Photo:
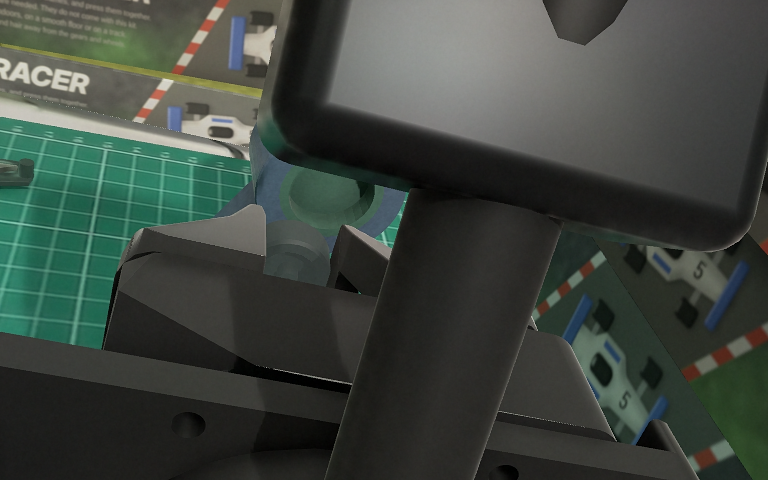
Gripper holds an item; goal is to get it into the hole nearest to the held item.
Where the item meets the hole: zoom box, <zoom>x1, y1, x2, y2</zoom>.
<zoom>170, 60, 480, 370</zoom>
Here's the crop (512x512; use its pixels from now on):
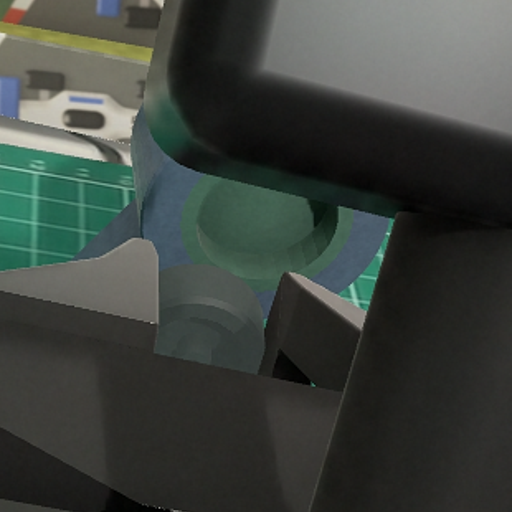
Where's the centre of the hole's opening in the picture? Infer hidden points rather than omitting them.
(268, 222)
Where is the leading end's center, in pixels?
(194, 320)
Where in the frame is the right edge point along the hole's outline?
(338, 207)
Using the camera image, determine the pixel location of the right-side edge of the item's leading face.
(262, 309)
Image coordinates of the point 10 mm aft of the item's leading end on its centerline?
(193, 356)
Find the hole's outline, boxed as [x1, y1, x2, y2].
[196, 161, 338, 279]
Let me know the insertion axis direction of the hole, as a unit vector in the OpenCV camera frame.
[-0.19, -0.61, 0.77]
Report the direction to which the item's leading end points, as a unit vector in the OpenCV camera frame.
[-0.09, -0.51, 0.85]
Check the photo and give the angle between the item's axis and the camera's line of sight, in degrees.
32 degrees
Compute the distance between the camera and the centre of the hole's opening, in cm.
22.7 cm
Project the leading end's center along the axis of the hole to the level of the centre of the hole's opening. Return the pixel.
(181, 242)
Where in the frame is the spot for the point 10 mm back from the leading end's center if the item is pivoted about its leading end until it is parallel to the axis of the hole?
(201, 362)
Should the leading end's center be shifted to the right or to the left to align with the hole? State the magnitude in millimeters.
right, 14.7 mm
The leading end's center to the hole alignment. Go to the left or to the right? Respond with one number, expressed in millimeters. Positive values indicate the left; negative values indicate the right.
-14.7
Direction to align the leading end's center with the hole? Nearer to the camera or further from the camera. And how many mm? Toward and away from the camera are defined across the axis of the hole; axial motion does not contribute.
nearer, 0.4 mm
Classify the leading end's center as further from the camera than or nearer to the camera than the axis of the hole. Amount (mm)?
further, 0.4 mm
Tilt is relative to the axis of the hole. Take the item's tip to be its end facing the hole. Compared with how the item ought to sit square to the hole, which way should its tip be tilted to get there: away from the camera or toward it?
Toward it
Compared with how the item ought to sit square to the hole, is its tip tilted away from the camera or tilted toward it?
Away from the camera
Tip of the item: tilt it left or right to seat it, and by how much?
Left by 5°
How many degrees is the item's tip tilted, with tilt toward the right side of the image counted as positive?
5°
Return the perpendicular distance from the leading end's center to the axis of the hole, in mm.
14.7 mm
